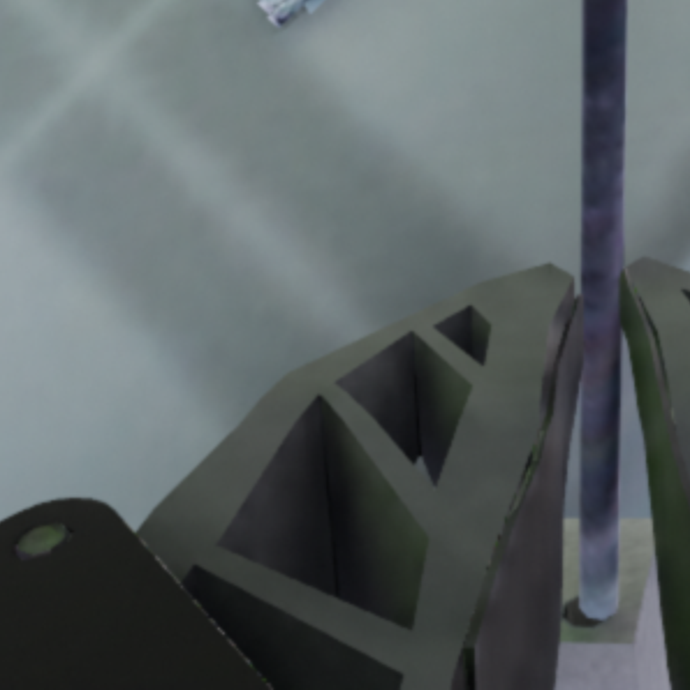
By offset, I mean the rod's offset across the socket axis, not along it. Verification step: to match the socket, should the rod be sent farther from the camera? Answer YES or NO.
YES
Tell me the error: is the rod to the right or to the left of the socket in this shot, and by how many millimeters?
To the right, 1.4 millimeters
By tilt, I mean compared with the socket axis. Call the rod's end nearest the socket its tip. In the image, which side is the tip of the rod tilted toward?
Left
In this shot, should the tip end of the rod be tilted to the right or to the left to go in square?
It should be tilted to the right.
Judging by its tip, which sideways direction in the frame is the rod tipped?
Left
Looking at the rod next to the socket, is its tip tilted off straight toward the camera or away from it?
Its tip is tilted off away from the camera.
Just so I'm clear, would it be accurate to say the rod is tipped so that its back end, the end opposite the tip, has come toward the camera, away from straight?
Yes
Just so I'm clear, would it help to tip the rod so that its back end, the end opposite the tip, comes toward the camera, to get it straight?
No
